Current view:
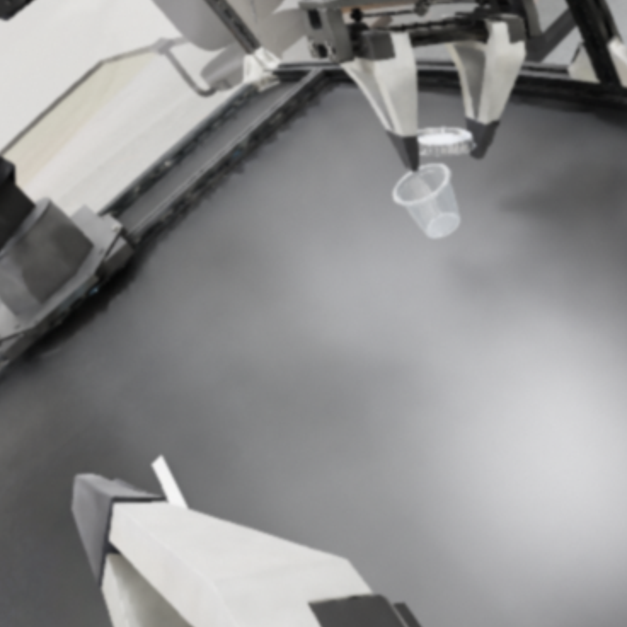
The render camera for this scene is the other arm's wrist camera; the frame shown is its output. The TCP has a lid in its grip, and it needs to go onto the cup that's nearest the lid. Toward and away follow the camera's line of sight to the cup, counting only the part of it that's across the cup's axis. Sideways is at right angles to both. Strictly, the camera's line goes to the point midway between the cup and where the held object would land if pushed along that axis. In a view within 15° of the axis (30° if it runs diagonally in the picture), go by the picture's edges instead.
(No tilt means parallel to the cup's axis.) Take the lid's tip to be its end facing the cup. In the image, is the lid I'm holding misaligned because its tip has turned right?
No
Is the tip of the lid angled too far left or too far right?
Too far left
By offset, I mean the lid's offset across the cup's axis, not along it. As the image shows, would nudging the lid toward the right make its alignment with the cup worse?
Yes
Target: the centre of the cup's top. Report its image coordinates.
(420, 182)
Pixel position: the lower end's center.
(441, 146)
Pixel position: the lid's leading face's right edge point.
(475, 144)
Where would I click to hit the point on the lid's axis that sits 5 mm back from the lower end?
(440, 138)
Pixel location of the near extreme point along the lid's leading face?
(449, 155)
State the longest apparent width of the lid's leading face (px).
69 px
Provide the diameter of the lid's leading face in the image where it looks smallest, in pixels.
18 px
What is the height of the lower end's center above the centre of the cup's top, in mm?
11.9 mm
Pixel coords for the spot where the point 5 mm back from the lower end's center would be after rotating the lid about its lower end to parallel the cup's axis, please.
(437, 139)
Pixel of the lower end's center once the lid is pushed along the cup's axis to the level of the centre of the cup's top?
(448, 161)
